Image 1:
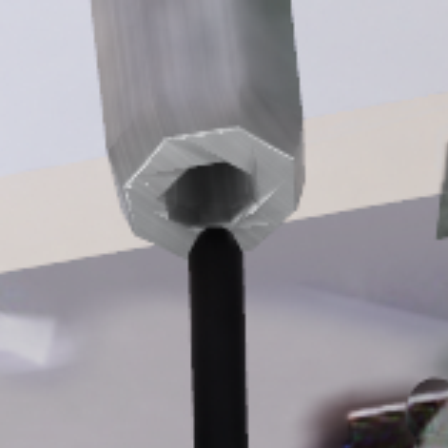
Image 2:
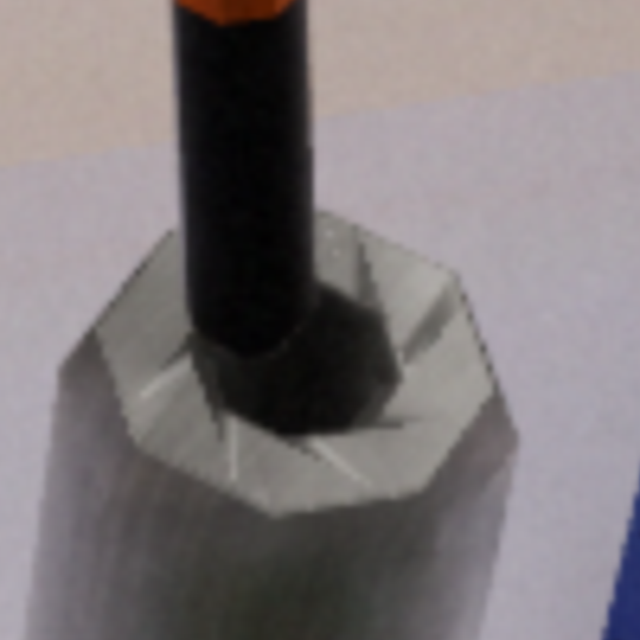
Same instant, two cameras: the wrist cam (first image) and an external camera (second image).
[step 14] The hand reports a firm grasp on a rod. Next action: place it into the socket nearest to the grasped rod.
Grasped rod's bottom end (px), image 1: [215, 234]
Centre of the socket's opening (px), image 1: [212, 199]
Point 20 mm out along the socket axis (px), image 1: [229, 361]
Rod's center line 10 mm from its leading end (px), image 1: [217, 319]
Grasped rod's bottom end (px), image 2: [250, 335]
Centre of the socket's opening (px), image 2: [297, 357]
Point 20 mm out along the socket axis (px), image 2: [337, 117]
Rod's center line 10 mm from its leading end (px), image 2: [246, 208]
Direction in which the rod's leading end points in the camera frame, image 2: [0.07, 0.69, 0.72]
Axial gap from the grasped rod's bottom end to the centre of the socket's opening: 0.23 cm
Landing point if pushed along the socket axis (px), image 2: [246, 362]
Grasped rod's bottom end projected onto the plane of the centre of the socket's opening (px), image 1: [213, 216]
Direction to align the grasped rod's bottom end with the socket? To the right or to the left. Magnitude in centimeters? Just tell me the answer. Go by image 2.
Right, 0.27 cm
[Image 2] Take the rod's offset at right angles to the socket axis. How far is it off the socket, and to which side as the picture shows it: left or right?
2.7 mm to the left
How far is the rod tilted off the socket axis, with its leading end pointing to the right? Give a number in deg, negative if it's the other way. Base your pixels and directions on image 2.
7.7
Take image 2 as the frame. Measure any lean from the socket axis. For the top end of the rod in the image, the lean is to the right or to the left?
left
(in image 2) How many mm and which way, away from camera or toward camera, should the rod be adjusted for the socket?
1.0 mm away from the camera.
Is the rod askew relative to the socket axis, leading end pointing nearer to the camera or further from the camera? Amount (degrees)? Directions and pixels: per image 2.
Nearer, 2.3 degrees
